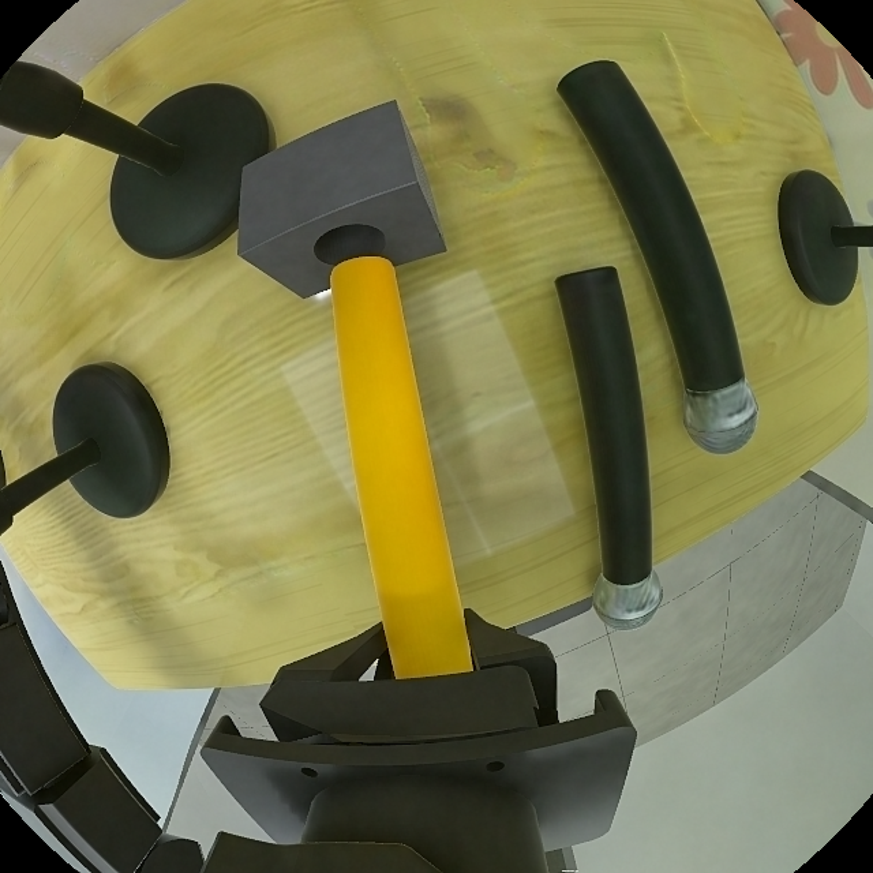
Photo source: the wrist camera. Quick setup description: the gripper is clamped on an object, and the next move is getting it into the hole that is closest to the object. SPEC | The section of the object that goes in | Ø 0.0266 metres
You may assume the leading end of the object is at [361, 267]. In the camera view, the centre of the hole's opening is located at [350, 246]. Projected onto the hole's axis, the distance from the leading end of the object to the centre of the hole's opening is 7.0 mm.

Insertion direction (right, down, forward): [-0.19, -0.98, 0.09]
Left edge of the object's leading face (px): [331, 272]
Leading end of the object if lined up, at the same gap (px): [352, 261]
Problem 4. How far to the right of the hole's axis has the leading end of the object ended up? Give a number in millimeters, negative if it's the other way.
3.1
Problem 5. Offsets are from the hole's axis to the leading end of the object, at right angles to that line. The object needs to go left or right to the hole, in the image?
Left
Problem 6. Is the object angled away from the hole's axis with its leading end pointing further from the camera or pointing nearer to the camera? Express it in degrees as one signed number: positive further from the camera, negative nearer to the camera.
-9
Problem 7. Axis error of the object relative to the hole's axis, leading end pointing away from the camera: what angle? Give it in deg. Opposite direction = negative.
-9
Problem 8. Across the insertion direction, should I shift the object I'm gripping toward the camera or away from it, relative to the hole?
I should shift it toward the camera.
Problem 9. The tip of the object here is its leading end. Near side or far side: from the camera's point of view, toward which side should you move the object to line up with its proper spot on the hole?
Near side
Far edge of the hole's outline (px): [353, 265]
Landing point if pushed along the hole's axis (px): [359, 252]
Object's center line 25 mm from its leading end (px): [370, 328]
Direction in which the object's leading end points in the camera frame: [-0.17, -0.98, -0.06]
